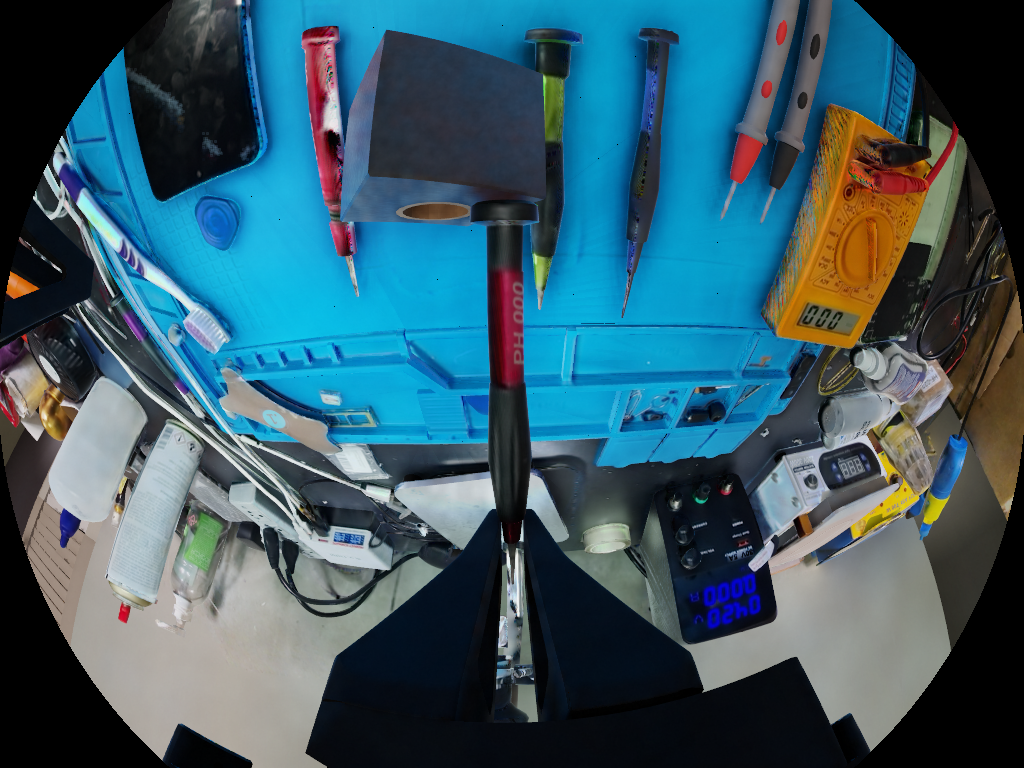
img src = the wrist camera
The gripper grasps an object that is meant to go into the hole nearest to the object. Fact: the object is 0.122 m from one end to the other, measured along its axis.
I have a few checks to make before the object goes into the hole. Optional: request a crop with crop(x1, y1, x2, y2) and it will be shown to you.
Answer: crop(320, 100, 730, 510)
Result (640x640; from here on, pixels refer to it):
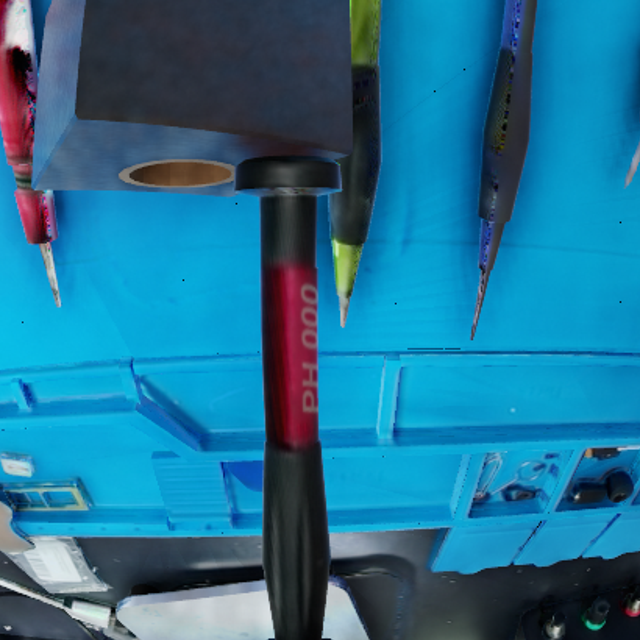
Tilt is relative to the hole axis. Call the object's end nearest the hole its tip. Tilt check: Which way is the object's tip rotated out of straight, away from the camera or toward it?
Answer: The tip is rotated 9° toward the camera.
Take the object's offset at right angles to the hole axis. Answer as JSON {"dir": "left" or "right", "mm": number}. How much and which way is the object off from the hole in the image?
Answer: {"dir": "right", "mm": 15.9}
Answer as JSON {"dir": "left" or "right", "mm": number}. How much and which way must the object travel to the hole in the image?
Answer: {"dir": "left", "mm": 15.9}
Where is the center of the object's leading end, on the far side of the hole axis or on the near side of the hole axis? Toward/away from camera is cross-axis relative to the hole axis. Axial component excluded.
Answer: Near side
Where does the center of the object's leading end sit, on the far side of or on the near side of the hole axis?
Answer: Near side
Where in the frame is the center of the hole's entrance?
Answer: [180, 175]
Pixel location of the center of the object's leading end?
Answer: [287, 160]
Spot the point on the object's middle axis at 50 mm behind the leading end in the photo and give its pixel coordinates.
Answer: [294, 490]
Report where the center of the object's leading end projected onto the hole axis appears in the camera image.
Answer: [180, 185]
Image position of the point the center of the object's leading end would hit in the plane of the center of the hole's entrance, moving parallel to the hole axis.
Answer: [287, 148]
